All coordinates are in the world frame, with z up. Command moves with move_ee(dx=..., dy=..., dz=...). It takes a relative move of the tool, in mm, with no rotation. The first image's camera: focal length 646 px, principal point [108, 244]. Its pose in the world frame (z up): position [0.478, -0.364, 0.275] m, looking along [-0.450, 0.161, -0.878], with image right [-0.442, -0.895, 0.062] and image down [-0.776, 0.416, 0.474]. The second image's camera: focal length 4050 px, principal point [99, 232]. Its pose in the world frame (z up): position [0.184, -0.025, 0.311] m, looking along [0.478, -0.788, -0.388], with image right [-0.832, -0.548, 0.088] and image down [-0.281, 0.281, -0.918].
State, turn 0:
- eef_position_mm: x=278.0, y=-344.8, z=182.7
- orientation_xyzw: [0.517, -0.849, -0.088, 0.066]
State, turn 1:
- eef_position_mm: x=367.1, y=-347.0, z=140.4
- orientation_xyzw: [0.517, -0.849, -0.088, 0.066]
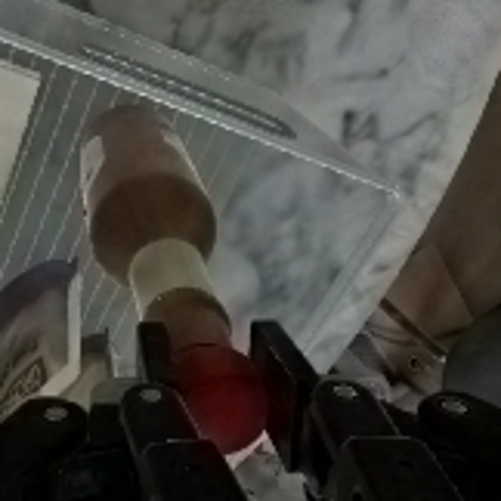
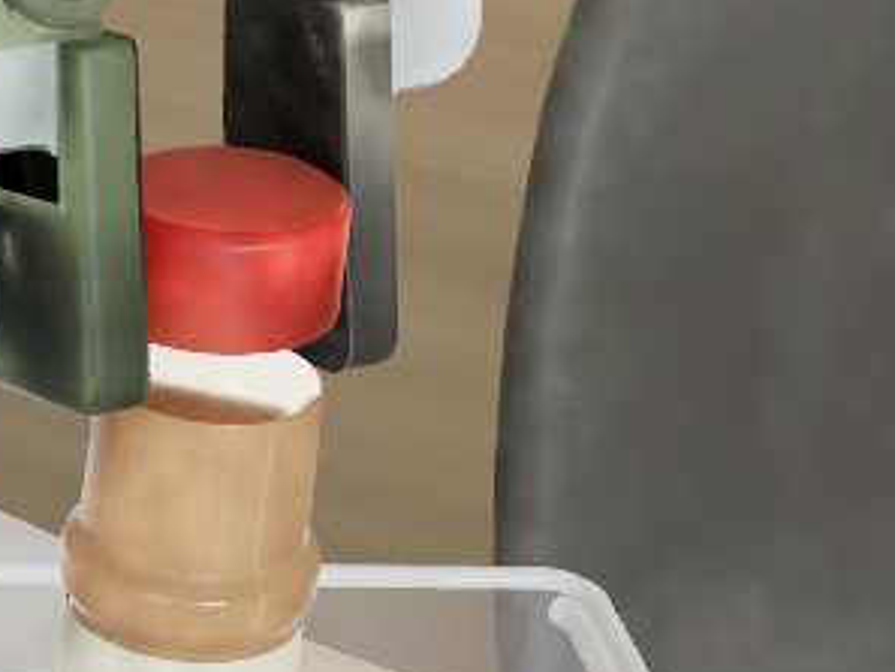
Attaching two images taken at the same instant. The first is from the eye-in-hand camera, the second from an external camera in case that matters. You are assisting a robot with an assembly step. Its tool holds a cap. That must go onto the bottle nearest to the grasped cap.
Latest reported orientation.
[0.517, -0.849, -0.088, 0.066]
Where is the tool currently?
x=367.1, y=-347.0, z=140.4
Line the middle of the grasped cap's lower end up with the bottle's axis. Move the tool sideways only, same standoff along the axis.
move_ee(dx=-1.6, dy=2.4, dz=0.0)
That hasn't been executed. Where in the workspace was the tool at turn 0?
x=278.0, y=-344.8, z=182.7
